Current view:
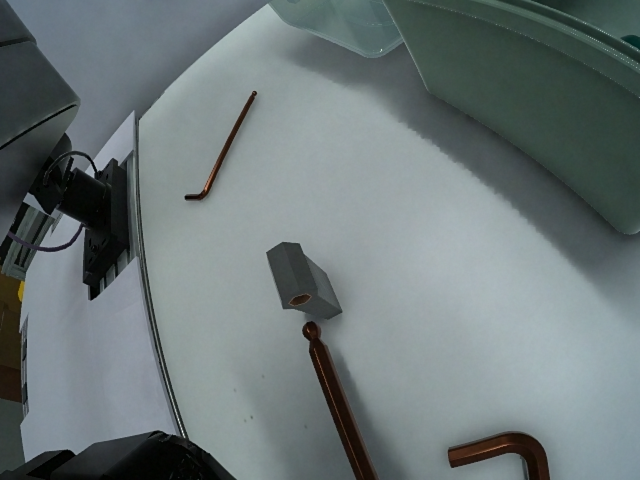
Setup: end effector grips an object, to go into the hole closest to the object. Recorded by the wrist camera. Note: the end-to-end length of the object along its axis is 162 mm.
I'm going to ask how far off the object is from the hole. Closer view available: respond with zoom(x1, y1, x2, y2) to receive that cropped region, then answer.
zoom(250, 250, 370, 370)
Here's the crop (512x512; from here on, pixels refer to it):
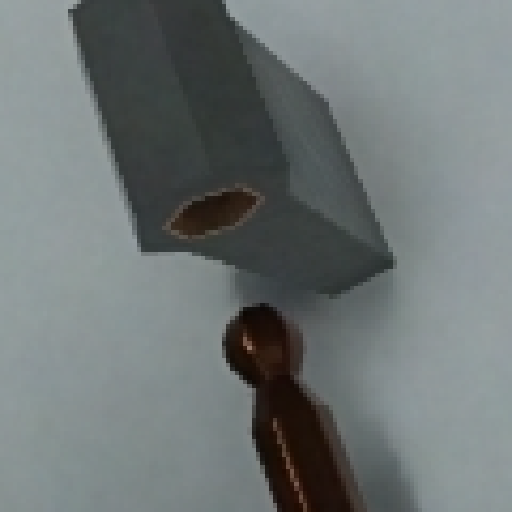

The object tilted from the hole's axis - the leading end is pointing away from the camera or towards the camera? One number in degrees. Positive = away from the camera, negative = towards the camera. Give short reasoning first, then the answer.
Leading end at [252, 311]
20 mm back along its center line: [312, 485]
If it were straight, that would be at [317, 482]
The difference has a component of 0.9 px away from the camera
At about 2.0 px/mm, that's 0.9 / 2.0 = 0.4 mm
Its rear end leans asin(0.4 / 20) = 1° that way, so its leading end points towards the camera
So: -1
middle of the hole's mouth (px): [214, 213]
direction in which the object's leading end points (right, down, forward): [-0.32, -0.78, 0.53]
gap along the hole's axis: 12.5 mm
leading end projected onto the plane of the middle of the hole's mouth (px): [215, 212]
